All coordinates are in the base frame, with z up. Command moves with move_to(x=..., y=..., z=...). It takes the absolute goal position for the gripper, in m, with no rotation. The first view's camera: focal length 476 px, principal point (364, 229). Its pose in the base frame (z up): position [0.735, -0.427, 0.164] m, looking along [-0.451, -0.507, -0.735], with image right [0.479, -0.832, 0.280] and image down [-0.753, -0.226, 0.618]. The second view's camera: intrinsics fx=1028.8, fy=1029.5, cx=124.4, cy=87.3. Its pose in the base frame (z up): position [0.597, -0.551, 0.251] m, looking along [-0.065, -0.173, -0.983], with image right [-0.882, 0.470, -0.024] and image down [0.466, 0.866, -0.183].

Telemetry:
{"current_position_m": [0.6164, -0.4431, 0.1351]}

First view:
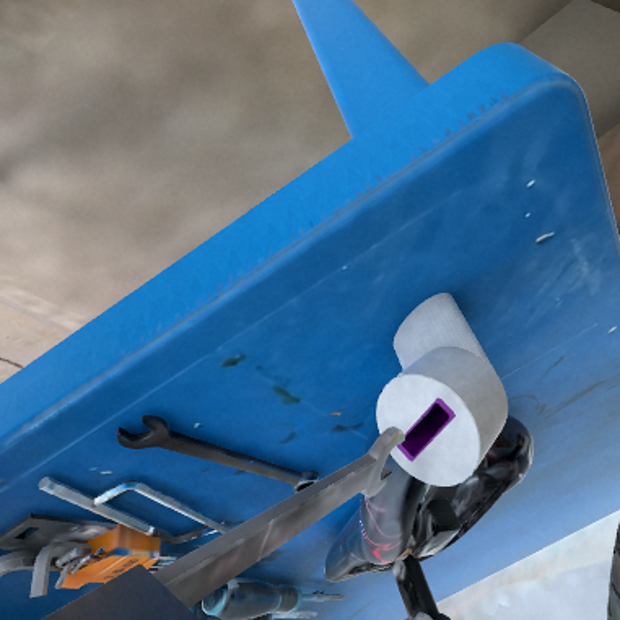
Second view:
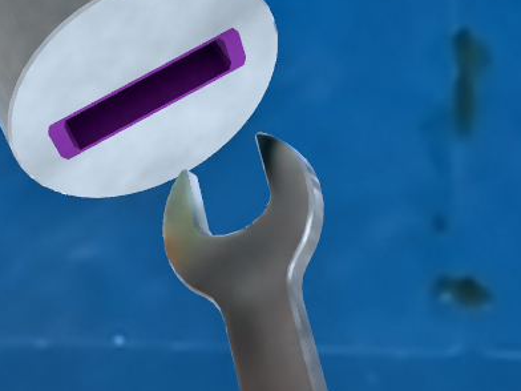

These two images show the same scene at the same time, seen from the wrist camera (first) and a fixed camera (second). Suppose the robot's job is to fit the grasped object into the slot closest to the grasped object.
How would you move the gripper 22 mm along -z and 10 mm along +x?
move_to(x=0.6264, y=-0.4431, z=0.1131)
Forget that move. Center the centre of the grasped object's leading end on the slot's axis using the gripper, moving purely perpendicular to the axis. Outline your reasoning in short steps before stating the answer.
Now at [0.6164, -0.4431, 0.1351]
Move by [0.0059, -0.0013, 0.0021]
x: 0.6164 + 0.0059 = 0.6223
y: -0.4431 - 0.0013 = -0.4444
z: 0.1351 + 0.0021 = 0.1372
Answer: move_to(x=0.6223, y=-0.4444, z=0.1372)
